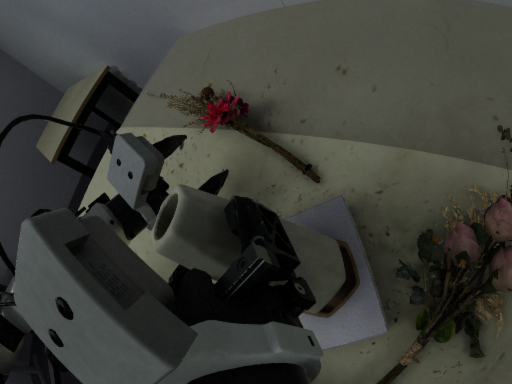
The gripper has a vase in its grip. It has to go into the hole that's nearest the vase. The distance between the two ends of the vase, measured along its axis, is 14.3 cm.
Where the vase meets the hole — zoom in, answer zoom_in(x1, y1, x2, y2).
zoom_in(90, 114, 360, 384)
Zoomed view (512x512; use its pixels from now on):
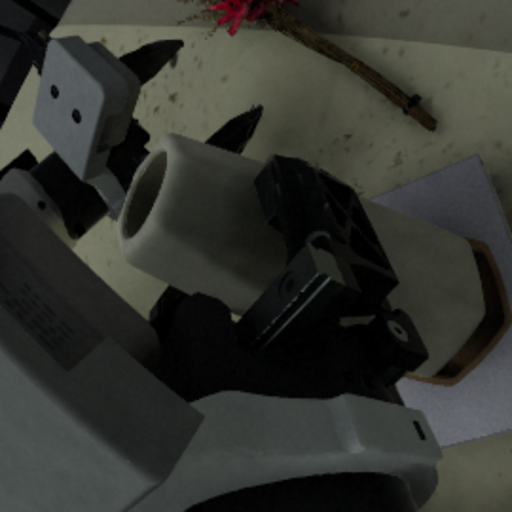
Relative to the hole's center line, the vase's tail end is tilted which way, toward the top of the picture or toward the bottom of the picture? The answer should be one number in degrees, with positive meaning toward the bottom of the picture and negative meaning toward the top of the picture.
-1
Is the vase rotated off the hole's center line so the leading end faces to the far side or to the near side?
Near side
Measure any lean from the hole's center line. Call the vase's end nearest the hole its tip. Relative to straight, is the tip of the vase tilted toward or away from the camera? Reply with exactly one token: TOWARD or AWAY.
TOWARD
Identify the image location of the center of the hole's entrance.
[431, 306]
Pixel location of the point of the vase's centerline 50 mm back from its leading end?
[349, 277]
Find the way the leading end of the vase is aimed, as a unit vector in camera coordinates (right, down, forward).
[0.74, 0.42, 0.52]
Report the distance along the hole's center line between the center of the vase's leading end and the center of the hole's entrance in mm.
Hard to tell at this size: roughly 0 to 21 mm. A closer look would settle it.
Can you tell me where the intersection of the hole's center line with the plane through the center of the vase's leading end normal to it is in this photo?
[423, 304]
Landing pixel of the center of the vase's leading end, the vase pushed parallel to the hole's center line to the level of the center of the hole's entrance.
[430, 305]
